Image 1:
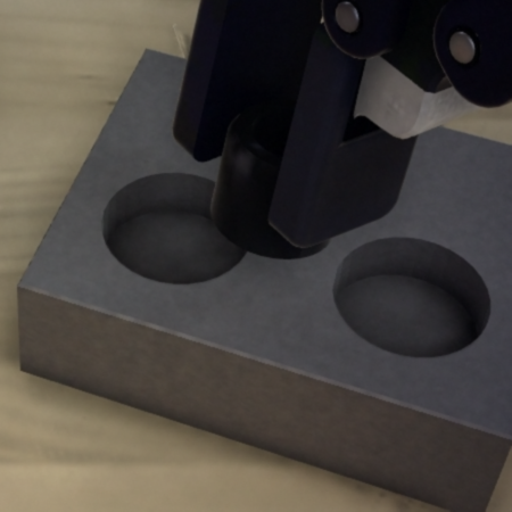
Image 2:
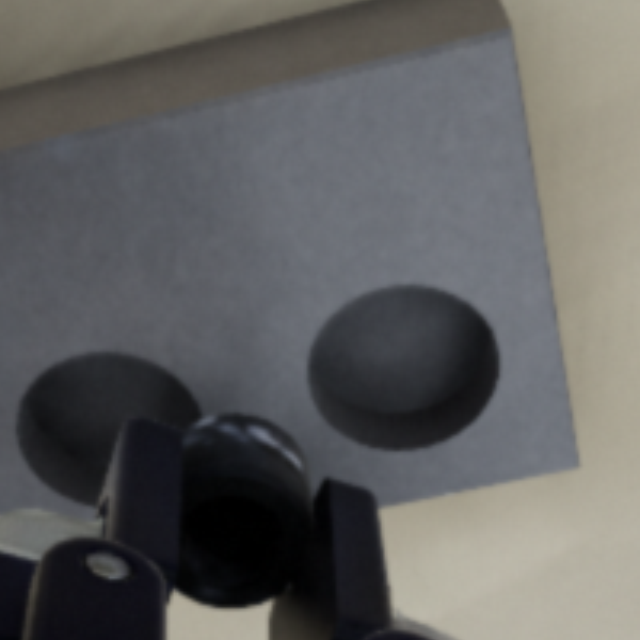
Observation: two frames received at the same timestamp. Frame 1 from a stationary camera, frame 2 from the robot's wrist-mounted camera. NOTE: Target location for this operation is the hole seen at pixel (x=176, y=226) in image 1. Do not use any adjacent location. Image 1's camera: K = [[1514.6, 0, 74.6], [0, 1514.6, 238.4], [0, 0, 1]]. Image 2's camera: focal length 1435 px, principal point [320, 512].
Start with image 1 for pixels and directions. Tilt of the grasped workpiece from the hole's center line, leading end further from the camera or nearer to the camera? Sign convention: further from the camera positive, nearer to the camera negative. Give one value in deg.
-8

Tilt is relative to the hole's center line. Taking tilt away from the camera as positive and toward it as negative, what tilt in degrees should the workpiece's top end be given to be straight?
-8°

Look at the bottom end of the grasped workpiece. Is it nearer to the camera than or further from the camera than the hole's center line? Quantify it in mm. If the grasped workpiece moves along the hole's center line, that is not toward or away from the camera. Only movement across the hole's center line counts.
7 mm nearer

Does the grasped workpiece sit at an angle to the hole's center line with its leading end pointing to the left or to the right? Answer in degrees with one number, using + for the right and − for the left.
-5

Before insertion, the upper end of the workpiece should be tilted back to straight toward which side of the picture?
Left
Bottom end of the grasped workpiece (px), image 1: [272, 217]
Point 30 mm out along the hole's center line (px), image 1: [187, 101]
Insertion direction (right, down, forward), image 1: [0.00, 0.66, 0.75]
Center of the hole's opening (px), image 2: [111, 433]
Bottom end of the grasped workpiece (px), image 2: [233, 484]
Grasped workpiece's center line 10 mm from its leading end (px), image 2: [232, 518]
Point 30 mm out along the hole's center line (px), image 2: [87, 567]
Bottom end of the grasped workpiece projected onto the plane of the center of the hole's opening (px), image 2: [236, 430]
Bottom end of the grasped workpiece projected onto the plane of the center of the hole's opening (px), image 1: [264, 269]

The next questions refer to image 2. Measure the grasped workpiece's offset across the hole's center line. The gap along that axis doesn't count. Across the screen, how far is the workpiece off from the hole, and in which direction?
17 mm to the right

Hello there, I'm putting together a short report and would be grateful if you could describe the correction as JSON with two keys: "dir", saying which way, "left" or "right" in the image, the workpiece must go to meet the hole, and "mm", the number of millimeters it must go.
{"dir": "left", "mm": 17}

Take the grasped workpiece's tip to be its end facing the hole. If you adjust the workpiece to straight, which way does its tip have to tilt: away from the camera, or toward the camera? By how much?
Toward the camera, 9 degrees

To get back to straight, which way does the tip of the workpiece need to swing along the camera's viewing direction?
Toward the camera
